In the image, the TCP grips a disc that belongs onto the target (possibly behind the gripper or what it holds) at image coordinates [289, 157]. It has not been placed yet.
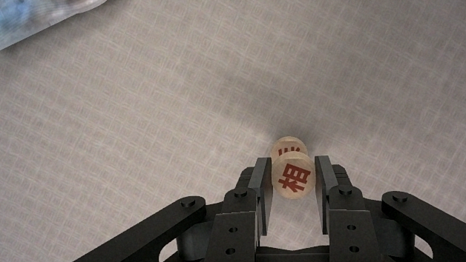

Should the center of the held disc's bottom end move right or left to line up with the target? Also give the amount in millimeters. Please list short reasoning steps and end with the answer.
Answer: Leading end at (293, 170), target at (289, 157)
Gap along the axis ≈ 28.7 mm
Pushed straight on, it lands at (292, 157)
Its miss has a component of 3.8 px right
Scale that way ≈ 1.57 px/mm
Offset = 3.8 / 1.57 = 2.4 mm
Final answer: Left, 2.4 mm
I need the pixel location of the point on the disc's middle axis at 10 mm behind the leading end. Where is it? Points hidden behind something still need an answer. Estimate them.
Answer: (293, 178)
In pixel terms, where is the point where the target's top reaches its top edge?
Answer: (289, 139)
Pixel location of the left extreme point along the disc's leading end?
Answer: (272, 170)
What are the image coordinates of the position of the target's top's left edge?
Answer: (270, 157)
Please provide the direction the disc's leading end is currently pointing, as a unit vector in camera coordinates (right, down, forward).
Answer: [0.03, -0.22, 0.98]
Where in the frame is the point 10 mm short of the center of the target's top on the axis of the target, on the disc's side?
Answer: (289, 161)
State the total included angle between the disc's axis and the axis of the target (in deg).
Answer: 6 deg
